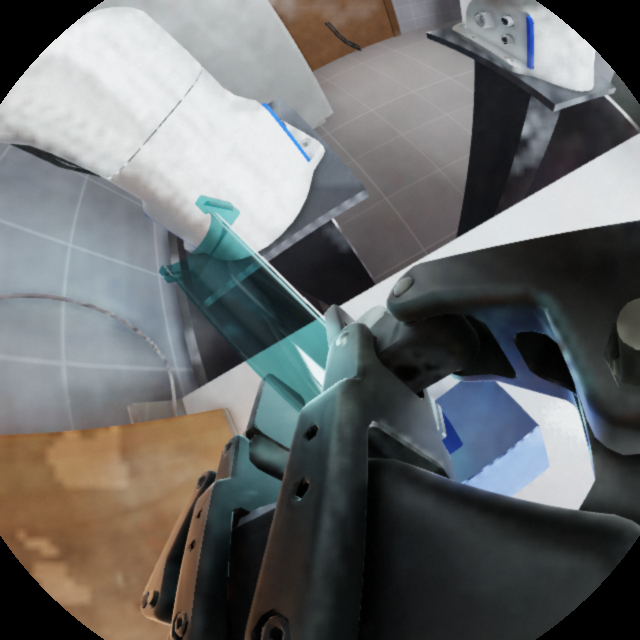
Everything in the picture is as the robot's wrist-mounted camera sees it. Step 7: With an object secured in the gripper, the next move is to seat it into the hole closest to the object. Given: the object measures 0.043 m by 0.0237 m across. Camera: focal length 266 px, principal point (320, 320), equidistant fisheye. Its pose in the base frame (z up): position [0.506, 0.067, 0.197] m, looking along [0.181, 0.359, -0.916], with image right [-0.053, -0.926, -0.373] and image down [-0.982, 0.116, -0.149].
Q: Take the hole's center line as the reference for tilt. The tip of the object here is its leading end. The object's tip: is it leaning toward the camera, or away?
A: toward
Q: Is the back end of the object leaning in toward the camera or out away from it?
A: away
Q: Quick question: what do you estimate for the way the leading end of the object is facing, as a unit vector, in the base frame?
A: [-0.73, -0.60, -0.32]
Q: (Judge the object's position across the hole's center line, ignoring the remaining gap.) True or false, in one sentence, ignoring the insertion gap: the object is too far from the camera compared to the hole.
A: False, it is not too far from the camera.
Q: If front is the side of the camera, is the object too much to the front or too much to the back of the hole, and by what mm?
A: Too much to the front, 2.5 mm.
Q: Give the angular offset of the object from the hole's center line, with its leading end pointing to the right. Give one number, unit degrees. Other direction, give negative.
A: 2
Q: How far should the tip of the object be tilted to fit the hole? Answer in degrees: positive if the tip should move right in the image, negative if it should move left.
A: -2°
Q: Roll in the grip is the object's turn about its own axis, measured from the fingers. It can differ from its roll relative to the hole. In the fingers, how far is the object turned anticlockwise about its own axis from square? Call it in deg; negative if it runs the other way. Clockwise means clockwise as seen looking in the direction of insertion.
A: -9
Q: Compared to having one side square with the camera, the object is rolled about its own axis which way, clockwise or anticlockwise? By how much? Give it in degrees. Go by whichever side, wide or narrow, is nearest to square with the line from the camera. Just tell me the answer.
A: clockwise, 28 degrees
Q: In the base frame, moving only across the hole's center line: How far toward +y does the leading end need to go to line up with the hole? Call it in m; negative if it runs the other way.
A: 0.0017
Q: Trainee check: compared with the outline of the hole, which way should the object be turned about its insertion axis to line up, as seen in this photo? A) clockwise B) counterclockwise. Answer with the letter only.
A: B
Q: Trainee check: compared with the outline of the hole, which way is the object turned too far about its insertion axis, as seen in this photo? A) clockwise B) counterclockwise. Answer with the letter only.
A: A
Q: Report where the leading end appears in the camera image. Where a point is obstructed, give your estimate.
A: (404, 446)
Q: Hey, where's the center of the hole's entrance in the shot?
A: (410, 453)
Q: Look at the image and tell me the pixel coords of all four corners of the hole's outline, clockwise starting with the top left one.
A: (366, 457), (442, 408), (463, 445), (373, 497)
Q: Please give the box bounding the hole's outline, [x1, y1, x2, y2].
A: [366, 408, 463, 497]
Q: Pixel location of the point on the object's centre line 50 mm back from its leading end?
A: (324, 371)
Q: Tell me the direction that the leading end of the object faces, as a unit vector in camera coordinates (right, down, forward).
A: [0.71, 0.70, -0.05]
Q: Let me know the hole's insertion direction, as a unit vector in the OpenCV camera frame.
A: [0.65, 0.73, 0.21]
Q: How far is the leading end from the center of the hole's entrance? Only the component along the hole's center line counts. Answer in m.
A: 0.0088 m
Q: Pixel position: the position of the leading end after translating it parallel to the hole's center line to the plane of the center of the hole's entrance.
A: (413, 455)
